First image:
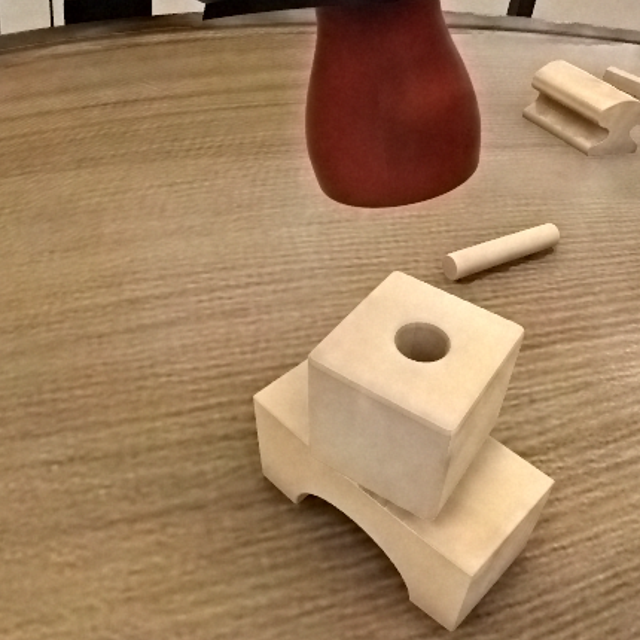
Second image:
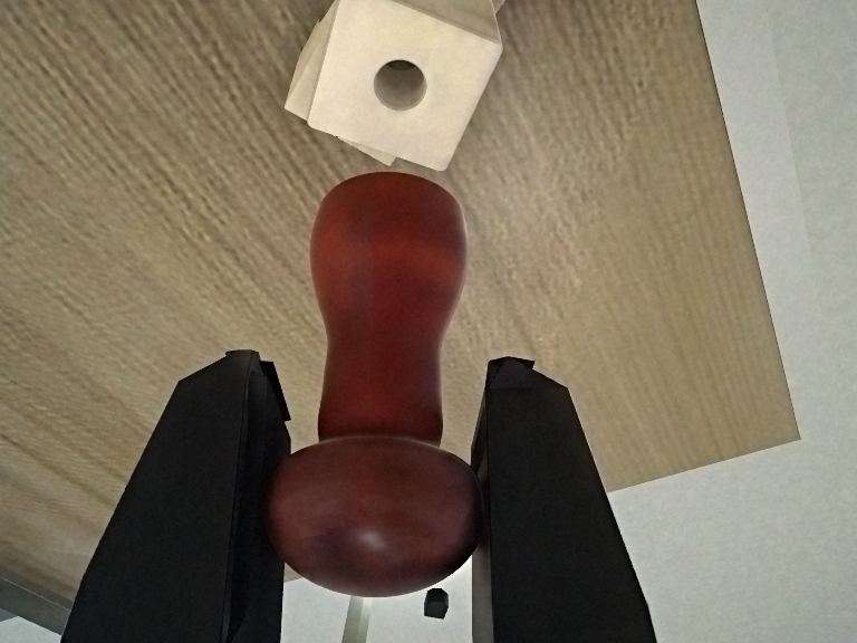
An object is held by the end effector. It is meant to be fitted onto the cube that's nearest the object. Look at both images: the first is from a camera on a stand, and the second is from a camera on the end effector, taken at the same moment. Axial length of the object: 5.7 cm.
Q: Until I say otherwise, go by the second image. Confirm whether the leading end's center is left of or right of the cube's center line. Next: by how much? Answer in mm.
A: 1 mm left

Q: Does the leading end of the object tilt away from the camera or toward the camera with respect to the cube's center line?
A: Toward

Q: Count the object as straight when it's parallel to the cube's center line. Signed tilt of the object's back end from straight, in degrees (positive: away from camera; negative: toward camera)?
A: +16°

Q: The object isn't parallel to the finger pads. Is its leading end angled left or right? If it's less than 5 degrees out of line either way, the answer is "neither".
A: neither

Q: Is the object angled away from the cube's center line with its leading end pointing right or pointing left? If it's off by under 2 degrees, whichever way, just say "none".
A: none

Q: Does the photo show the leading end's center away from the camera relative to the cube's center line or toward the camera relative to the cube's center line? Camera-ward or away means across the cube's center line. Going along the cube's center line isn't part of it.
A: Away

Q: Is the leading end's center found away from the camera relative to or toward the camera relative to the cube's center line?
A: Away
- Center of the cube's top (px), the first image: [421, 339]
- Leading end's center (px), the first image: [399, 170]
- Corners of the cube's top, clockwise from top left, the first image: [302, 355], [396, 264], [528, 325], [454, 434]
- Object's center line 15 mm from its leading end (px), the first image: [385, 74]
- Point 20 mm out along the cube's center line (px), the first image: [437, 247]
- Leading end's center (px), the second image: [391, 220]
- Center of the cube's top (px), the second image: [399, 88]
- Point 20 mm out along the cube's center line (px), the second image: [398, 141]
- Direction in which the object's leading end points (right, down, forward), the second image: [0.01, -0.86, 0.51]
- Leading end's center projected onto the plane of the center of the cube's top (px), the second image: [395, 126]
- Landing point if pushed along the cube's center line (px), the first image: [379, 326]

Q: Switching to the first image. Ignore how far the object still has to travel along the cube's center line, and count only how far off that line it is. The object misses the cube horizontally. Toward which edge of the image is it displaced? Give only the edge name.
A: left

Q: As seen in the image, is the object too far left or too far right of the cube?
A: Too far left

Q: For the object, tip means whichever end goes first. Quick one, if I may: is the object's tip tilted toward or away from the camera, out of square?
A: Toward

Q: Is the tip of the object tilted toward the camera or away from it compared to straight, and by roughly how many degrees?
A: Toward the camera, 3°
